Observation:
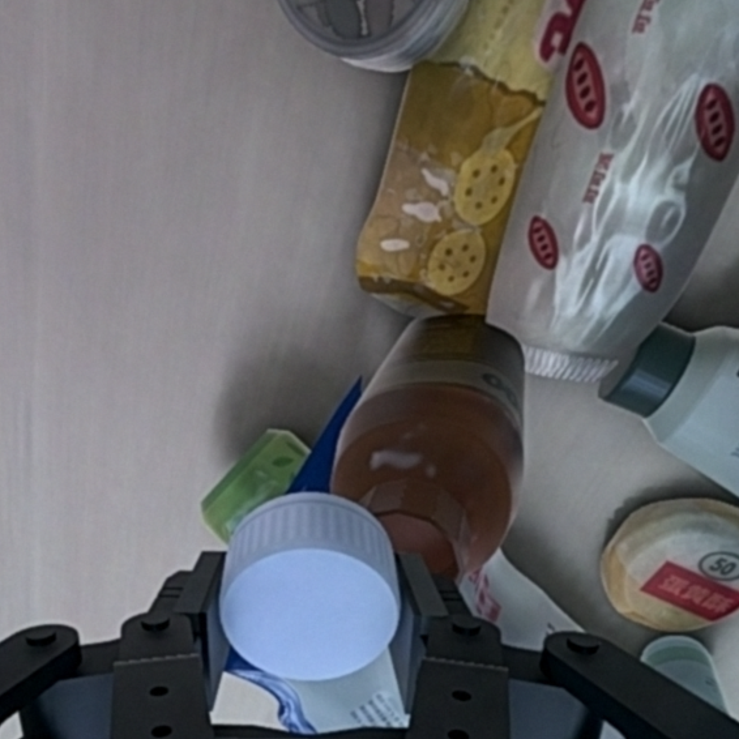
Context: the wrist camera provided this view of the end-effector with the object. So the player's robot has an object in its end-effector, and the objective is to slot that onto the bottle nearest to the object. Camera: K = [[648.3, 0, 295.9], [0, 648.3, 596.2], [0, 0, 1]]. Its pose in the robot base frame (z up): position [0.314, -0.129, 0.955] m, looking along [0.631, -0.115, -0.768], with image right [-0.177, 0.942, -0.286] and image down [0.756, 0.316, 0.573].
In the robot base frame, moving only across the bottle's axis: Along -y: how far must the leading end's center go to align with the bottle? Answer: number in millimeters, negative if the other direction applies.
-20.3
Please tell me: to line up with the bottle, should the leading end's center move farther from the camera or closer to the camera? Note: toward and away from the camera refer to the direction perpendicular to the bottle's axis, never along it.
farther
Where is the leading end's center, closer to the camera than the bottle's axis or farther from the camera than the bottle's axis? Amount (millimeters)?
closer, 3.6 mm
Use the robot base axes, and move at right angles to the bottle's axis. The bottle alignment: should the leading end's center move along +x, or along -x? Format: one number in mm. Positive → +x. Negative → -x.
5.1
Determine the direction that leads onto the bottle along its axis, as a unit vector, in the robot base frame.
[0.00, 0.00, -1.00]
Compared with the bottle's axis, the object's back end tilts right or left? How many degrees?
right, 16 deg
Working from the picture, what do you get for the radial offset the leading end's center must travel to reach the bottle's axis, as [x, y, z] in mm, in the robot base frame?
[5.1, 20.3, 0.0]
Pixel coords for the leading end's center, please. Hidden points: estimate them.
(309, 561)
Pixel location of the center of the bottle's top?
(398, 566)
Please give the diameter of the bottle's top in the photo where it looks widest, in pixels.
129 px
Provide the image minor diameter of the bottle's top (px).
106 px
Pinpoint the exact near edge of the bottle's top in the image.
(422, 514)
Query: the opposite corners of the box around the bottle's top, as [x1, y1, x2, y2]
[336, 508, 465, 618]
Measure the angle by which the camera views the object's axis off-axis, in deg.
37 deg
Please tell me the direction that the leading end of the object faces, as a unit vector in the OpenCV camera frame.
[0.02, -0.64, 0.77]
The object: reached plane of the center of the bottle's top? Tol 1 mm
no
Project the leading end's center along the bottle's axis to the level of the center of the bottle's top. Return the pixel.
(327, 525)
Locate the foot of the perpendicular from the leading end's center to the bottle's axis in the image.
(386, 605)
